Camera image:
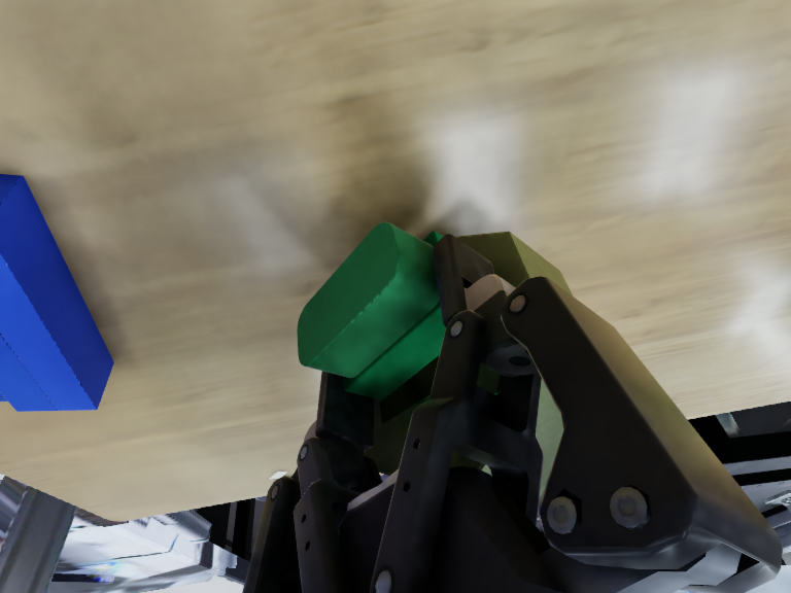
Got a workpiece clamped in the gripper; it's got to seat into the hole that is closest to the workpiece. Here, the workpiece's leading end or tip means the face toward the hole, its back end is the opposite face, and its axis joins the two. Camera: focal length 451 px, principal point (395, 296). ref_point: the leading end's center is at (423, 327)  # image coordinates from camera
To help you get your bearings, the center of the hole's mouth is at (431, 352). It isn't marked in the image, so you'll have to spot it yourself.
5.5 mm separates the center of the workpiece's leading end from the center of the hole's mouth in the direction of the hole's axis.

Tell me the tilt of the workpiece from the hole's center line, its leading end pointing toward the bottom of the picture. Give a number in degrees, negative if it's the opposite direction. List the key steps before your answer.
Leading end at (423, 327)
30 mm back along its center line: (362, 304)
If it were straight, that would be at (364, 298)
The difference has a component of 6.3 px toward the bottom of the picture
At about 2.8 px/mm, that's 6.3 / 2.8 = 2.2 mm
Its back end leans asin(2.2 / 30) = 4° that way, so its leading end points toward the top of the picture
So: -4

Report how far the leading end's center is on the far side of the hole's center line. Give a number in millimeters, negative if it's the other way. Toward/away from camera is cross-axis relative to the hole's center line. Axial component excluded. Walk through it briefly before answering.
Leading end at (423, 327), hole at (431, 352)
Gap along the axis ≈ 5.5 mm
Pushed straight in, it lands at (433, 332)
Its miss has a component of 6.8 px further from the camera
Scale that way ≈ 1.64 px/mm
Offset = 6.8 / 1.64 = 4.1 mm
So: 4.1

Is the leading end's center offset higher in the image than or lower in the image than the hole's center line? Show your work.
Leading end at (423, 327), hole at (431, 352)
Gap along the axis ≈ 5.5 mm
Pushed straight in, it lands at (433, 332)
Its miss has a component of 18.8 px toward the top of the picture
Scale that way ≈ 2.52 px/mm
Offset = 18.8 / 2.52 = 7.5 mm
So: Higher

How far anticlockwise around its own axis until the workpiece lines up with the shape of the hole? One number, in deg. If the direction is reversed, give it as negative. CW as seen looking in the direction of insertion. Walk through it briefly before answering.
Across its leading end, its midline runs from (375, 369) to (481, 277)
Matched to the hole, that would run from (375, 366) to (482, 280)
So it's rolled about 2° anticlockwise
So: -2

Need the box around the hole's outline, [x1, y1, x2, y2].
[375, 275, 508, 424]

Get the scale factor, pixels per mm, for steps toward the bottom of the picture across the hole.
2.6

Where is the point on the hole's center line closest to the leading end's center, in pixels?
(421, 347)
